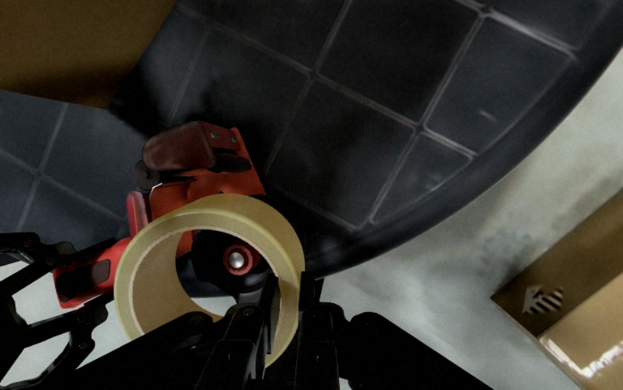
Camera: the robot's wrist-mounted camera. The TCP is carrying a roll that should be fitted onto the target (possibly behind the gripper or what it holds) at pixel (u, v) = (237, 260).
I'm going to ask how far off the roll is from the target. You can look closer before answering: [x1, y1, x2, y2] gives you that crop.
[130, 180, 330, 380]
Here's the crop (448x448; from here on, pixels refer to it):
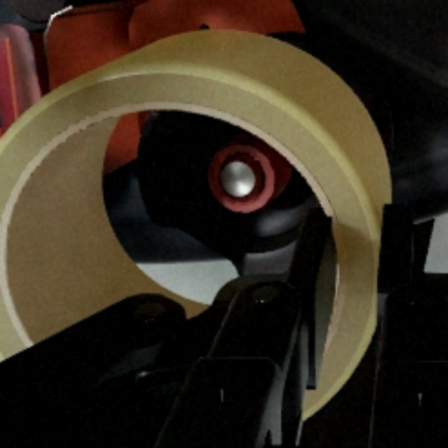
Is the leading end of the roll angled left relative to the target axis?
Yes
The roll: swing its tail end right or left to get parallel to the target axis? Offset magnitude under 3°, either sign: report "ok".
Left
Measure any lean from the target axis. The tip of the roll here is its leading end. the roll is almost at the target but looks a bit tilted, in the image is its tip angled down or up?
its tip is angled up.
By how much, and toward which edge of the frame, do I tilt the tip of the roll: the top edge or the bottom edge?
4° toward the bottom edge
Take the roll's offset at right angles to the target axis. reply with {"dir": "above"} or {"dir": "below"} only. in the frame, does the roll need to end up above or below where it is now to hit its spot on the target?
{"dir": "above"}
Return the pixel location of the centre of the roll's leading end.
[228, 189]
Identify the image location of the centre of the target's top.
[241, 178]
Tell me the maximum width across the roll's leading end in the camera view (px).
327 px
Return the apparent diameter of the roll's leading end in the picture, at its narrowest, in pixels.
305 px
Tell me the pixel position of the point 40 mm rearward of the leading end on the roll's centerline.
[185, 253]
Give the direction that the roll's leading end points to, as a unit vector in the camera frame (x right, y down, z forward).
[0.01, -0.16, 0.99]
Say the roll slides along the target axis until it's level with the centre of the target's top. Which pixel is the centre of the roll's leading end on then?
[237, 181]
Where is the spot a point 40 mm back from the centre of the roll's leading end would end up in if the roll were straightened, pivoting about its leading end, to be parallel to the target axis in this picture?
[165, 243]
